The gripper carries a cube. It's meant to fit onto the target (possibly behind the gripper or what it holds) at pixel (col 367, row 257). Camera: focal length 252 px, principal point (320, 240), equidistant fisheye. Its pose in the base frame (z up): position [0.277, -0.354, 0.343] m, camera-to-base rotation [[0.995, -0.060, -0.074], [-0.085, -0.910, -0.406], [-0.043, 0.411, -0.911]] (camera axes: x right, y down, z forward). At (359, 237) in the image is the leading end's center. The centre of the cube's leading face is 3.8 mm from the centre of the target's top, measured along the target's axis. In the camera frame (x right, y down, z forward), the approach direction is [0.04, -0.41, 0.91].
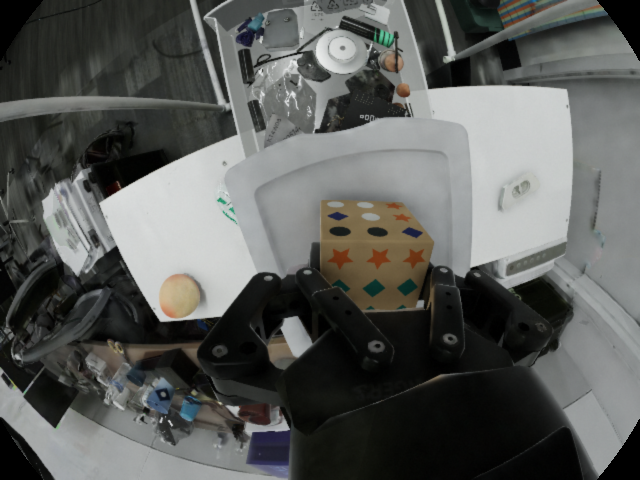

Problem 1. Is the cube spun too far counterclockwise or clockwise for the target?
Clockwise
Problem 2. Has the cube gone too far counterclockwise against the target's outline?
No
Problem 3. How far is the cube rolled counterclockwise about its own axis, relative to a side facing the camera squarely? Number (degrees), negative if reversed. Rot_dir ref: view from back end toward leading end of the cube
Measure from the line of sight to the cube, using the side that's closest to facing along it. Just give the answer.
-20
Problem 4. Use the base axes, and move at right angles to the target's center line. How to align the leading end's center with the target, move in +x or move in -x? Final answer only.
+x
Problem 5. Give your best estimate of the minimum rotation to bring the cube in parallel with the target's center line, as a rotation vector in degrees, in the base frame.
[-4, -2, 0]
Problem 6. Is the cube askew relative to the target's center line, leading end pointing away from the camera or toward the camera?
toward
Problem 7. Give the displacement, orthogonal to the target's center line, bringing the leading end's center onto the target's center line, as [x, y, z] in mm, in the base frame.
[6.3, -18.5, 0.0]
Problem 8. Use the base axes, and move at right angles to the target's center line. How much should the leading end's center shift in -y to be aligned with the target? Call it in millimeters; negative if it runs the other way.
+18.5
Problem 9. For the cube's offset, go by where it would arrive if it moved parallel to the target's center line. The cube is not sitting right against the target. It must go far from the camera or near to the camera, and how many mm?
Far from the camera, by 19.4 mm.
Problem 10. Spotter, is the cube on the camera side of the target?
Yes
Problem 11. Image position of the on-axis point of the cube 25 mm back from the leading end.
(364, 255)
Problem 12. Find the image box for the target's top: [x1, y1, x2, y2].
[251, 140, 447, 338]
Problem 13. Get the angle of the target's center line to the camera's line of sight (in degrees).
29
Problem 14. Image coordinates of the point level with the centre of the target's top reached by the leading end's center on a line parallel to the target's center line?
(359, 235)
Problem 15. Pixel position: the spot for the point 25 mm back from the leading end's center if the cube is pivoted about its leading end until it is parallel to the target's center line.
(363, 253)
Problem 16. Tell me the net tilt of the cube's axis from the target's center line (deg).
5
